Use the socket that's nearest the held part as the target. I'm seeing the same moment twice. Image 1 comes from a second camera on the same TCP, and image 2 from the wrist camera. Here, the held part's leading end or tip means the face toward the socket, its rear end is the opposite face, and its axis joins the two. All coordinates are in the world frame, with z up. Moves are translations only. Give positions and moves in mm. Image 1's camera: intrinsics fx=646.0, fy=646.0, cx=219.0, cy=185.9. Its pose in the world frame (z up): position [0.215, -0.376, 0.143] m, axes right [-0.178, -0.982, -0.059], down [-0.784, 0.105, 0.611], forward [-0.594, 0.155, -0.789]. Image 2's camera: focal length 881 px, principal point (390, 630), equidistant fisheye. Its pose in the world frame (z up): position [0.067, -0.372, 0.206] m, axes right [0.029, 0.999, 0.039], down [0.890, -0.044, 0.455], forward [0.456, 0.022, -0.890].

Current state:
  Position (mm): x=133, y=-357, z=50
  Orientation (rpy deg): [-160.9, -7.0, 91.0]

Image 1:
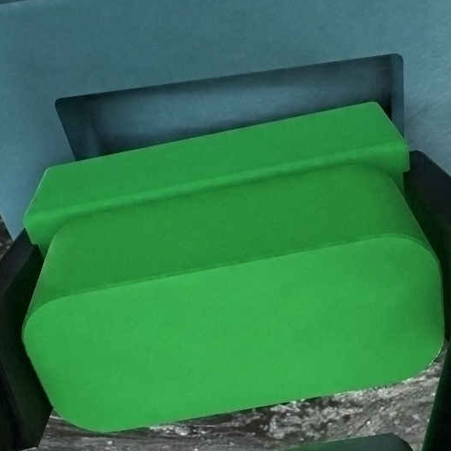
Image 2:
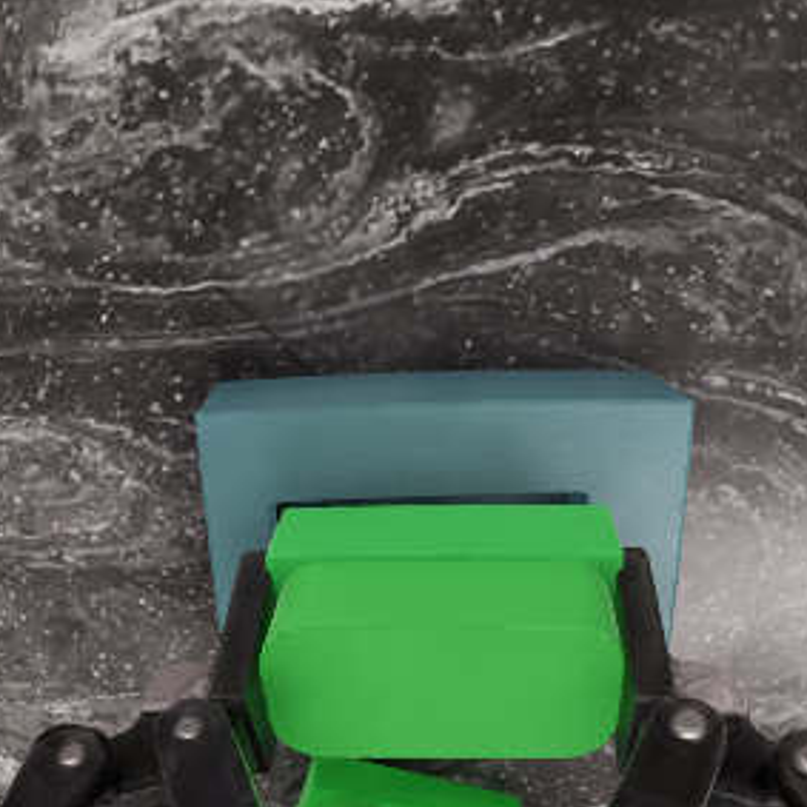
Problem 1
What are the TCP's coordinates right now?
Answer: x=133, y=-357, z=50
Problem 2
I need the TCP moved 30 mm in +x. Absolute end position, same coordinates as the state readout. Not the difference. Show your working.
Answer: Now at x=133, y=-357, z=50
Move by x=30, y=0, z=0
x: 133 + 30 = 163
y: -357 + 0 = -357
z: 50 + 0 = 50
Answer: x=163, y=-357, z=50
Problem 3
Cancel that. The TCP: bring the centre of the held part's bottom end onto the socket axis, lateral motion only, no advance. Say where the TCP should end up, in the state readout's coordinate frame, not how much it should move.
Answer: x=138, y=-359, z=50
